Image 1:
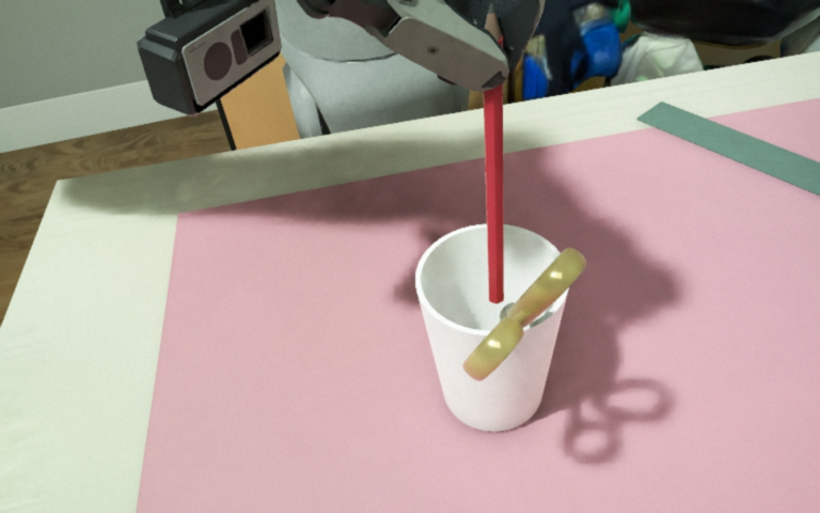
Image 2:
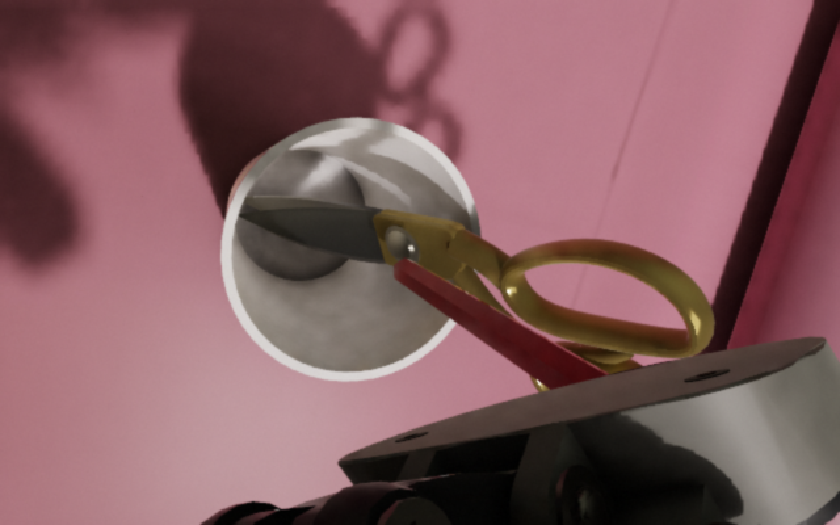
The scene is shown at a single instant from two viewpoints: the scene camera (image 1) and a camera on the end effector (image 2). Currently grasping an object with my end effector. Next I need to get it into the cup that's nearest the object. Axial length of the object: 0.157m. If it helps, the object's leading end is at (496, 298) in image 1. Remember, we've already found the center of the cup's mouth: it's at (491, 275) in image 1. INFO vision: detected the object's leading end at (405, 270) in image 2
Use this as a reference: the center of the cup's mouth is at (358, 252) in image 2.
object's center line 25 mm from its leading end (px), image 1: (495, 263)
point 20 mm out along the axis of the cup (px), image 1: (490, 249)
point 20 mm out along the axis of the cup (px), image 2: (373, 263)
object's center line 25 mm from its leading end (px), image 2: (428, 285)
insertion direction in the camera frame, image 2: [-0.30, -0.17, 0.94]
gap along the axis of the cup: 0.2 mm
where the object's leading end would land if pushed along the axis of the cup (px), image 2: (405, 270)
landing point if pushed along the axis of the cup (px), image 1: (496, 298)
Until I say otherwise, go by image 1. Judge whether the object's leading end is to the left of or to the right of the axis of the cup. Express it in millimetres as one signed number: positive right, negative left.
2.4
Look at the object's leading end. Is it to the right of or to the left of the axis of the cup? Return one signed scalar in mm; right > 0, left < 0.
2.4
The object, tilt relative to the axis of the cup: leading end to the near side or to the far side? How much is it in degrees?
near side, 1 degree
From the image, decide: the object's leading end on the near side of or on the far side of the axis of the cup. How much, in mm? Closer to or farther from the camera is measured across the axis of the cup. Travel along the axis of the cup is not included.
near side, 16.5 mm
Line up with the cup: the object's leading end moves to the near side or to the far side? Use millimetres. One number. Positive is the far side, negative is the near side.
16.5
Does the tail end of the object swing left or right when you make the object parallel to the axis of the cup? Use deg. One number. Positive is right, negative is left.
0
